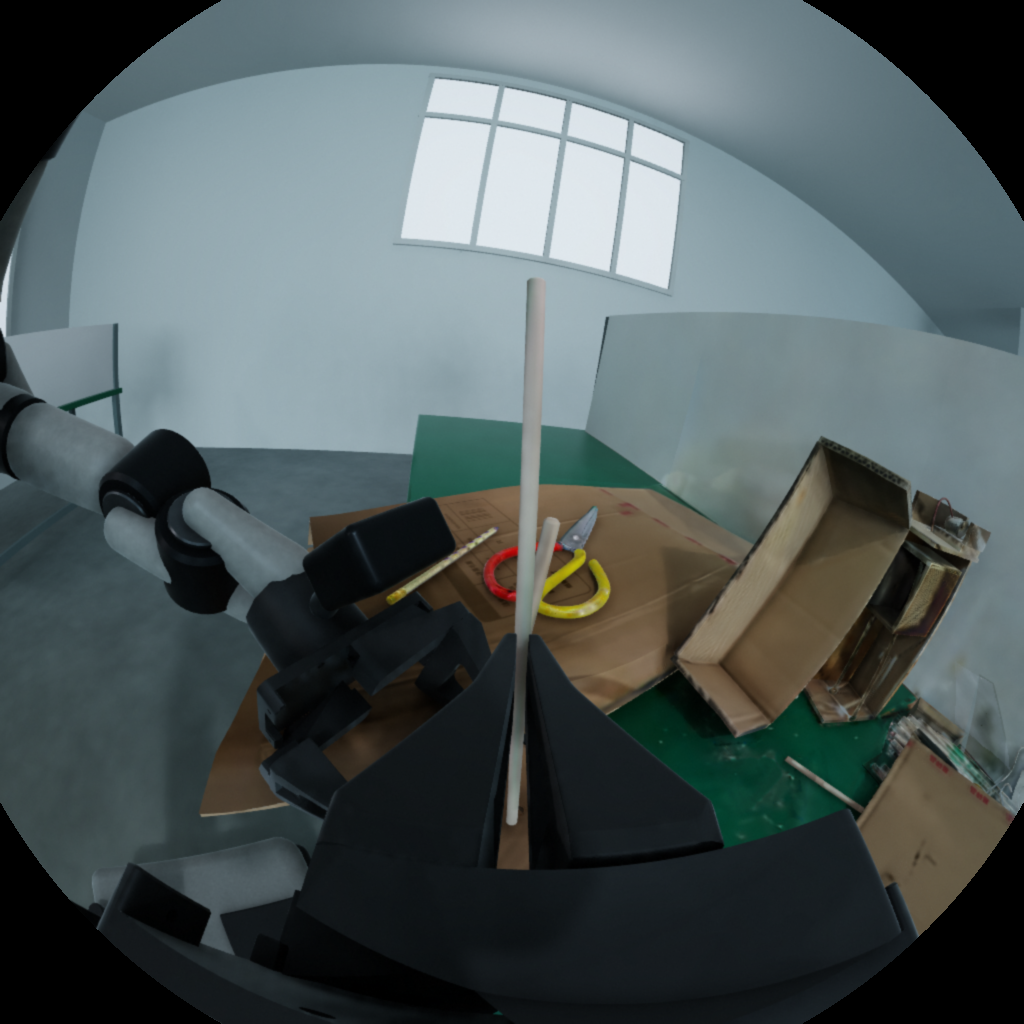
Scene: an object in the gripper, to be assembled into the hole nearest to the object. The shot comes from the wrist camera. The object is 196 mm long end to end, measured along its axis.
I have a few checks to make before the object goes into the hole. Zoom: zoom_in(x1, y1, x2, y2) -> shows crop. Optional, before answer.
zoom_in(450, 750, 550, 850)
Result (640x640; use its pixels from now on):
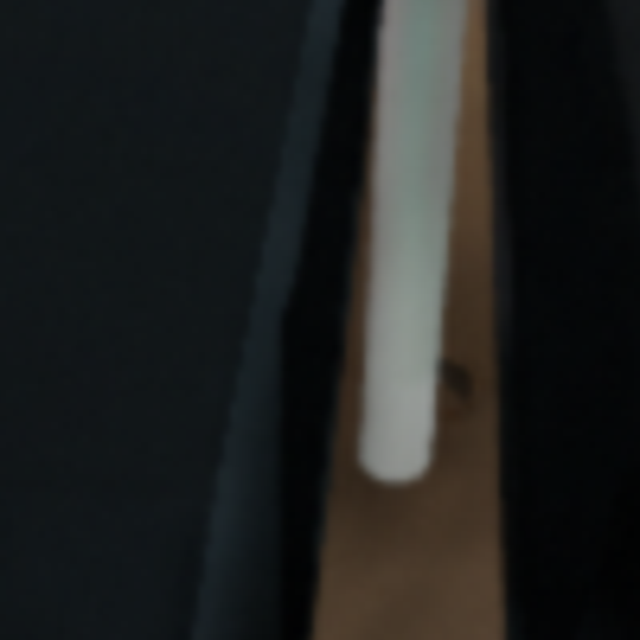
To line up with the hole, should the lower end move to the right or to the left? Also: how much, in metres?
0.0011 m right
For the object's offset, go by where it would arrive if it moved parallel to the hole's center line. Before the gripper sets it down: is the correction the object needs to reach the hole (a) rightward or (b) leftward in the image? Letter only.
a
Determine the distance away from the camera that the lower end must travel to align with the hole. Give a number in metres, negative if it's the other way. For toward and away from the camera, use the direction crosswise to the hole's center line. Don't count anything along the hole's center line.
0.0085
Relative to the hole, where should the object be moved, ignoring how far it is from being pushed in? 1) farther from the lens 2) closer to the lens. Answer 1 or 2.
1
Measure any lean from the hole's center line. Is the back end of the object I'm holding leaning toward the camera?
No.
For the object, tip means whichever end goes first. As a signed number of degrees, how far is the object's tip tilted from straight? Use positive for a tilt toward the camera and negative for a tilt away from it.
+4°
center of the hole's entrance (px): (440, 384)
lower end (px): (394, 459)
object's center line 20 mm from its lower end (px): (404, 312)
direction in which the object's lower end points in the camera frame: [-0.03, 0.96, 0.28]
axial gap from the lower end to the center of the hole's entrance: 0.0031 m
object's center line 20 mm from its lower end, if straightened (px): (438, 343)
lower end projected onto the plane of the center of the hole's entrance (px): (388, 475)
